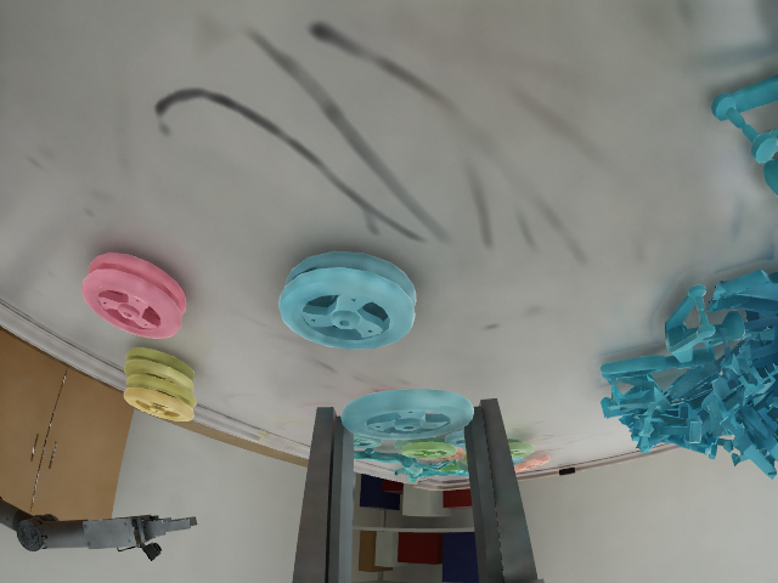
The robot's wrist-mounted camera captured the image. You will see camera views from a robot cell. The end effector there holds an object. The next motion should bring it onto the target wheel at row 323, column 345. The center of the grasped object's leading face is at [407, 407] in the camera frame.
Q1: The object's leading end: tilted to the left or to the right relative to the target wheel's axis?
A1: Left
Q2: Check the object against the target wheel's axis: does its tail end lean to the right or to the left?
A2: Right
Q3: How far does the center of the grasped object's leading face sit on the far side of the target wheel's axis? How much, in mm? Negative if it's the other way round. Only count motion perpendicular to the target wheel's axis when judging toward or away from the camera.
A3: 12.8
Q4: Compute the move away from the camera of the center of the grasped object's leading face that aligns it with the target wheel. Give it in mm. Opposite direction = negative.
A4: -12.8
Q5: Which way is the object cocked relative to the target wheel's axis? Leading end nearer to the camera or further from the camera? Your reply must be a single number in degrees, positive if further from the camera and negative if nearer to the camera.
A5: 0
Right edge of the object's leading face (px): [470, 405]
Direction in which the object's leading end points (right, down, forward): [-0.03, -0.83, 0.56]
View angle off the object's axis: 72°
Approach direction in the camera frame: [0.04, -0.83, 0.56]
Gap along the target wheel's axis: 14.4 mm
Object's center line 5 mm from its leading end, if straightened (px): [406, 427]
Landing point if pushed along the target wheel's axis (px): [408, 352]
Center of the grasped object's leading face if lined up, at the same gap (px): [338, 384]
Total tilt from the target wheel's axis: 4°
